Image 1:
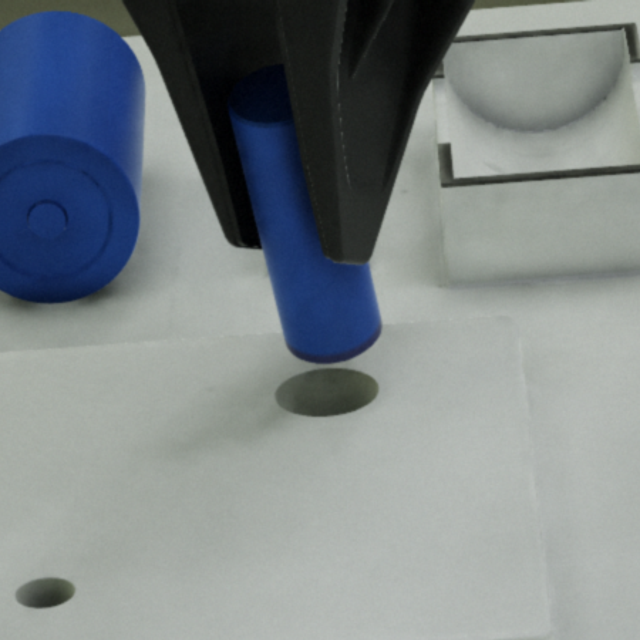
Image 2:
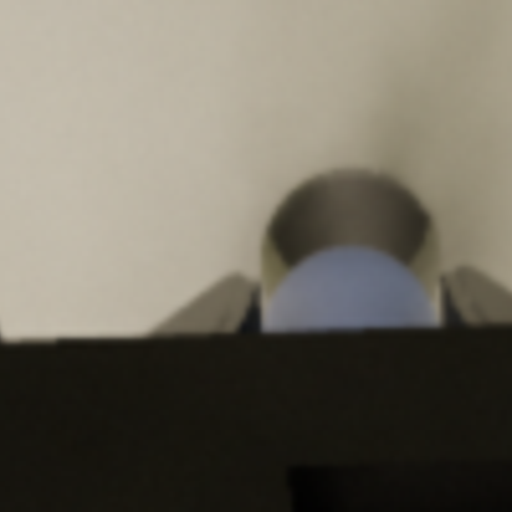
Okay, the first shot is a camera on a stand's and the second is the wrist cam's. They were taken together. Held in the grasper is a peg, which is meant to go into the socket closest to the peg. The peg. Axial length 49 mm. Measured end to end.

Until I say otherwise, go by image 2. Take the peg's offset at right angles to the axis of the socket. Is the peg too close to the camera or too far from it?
Too far
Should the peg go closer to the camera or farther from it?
Closer
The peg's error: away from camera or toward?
Away from the camera.
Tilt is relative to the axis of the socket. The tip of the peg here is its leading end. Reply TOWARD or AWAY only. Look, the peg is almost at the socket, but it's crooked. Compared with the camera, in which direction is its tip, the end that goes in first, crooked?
AWAY
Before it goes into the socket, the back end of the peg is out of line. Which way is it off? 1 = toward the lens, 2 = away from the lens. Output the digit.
1
